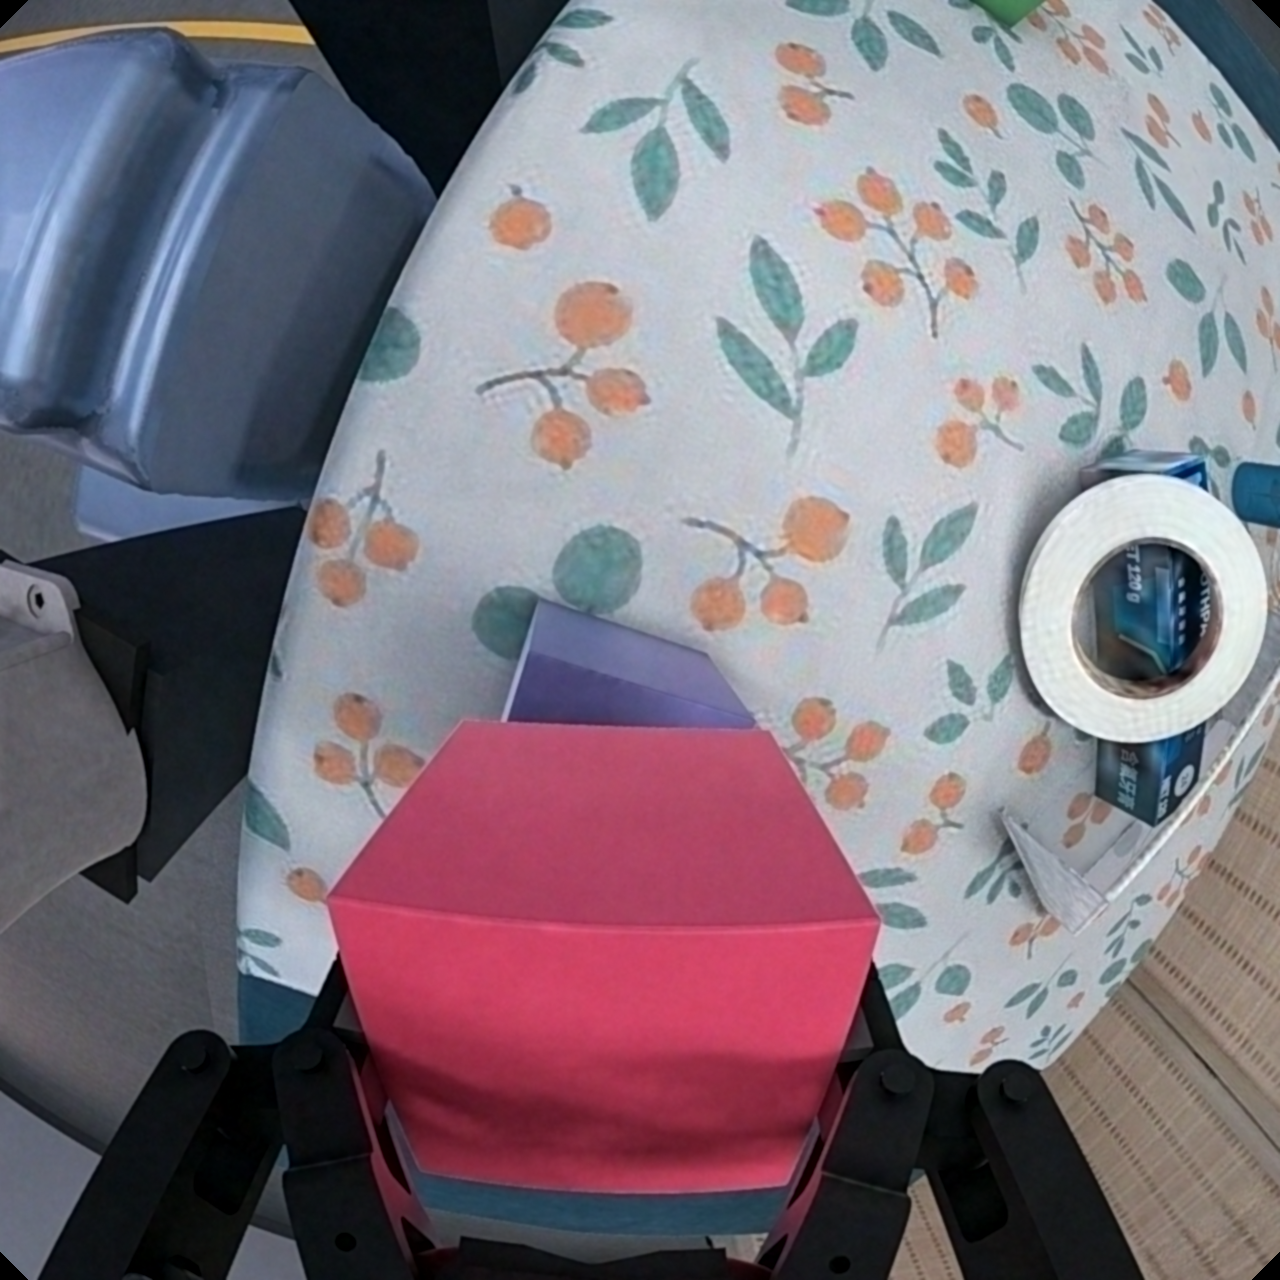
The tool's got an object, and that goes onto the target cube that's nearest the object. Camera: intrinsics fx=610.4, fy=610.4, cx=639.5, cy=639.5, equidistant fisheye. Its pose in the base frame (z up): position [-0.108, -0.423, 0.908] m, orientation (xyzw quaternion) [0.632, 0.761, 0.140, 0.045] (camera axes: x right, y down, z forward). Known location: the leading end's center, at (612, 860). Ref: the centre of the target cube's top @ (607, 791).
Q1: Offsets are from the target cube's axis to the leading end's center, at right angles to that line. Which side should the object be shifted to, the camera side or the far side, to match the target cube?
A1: The far side, 4.1 mm.
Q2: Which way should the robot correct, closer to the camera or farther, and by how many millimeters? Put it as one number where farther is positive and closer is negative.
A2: +4.1 mm
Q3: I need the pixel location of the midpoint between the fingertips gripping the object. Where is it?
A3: (608, 925)
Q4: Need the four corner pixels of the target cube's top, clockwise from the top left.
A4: (528, 648), (758, 720), (673, 900), (467, 851)
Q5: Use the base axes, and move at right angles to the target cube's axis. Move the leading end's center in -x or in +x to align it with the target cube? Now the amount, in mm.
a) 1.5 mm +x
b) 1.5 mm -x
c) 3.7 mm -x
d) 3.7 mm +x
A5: d
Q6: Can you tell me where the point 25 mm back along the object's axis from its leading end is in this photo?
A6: (608, 923)
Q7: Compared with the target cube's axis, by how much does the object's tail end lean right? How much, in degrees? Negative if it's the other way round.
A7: -5
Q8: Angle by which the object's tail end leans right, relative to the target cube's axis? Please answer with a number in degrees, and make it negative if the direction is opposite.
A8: -5
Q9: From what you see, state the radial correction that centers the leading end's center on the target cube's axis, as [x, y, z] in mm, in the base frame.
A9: [3.7, 2.1, 0.0]
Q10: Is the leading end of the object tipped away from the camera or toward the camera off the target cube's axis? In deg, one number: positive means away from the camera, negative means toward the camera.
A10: 4
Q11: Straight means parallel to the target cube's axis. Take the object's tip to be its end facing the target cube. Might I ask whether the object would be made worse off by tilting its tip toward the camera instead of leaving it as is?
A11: No
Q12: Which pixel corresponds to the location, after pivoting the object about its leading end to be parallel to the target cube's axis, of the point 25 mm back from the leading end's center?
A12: (621, 929)
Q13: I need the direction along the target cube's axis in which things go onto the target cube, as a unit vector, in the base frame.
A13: [0.00, 0.00, -1.00]
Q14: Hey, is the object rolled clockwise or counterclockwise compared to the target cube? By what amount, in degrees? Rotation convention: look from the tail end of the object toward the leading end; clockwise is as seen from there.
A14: 18° counterclockwise
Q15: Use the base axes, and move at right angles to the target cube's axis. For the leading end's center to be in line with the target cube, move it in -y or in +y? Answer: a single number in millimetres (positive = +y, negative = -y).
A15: 2.1
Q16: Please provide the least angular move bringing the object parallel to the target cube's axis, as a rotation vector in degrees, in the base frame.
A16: [-6, 3, 0]
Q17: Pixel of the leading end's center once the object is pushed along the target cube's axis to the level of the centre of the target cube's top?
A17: (603, 780)
